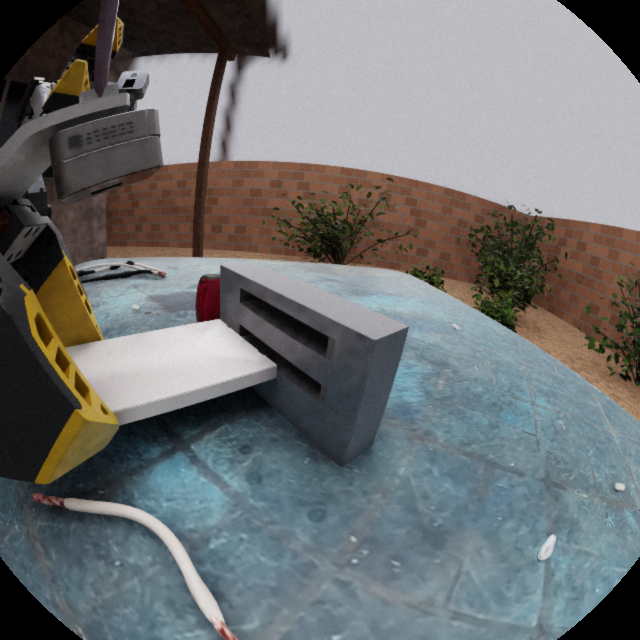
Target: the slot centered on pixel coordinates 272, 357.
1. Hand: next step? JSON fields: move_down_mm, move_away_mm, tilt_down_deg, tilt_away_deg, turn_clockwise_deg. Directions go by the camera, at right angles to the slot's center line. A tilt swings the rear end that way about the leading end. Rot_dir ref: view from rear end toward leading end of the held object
{"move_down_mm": 11.7, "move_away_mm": -28.7, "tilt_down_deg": 1, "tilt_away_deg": 2, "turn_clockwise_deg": 1}
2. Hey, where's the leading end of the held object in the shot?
(244,343)
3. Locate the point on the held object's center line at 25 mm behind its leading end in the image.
(206,352)
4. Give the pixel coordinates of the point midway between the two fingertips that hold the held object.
(104,385)
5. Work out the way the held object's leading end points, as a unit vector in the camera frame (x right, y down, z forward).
[0.71, -0.15, 0.69]
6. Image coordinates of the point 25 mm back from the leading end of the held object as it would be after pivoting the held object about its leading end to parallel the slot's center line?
(206,353)
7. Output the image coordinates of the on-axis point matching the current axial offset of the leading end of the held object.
(272,357)
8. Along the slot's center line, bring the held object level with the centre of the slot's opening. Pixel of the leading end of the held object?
(244,343)
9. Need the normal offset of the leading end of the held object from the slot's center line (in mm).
31.0
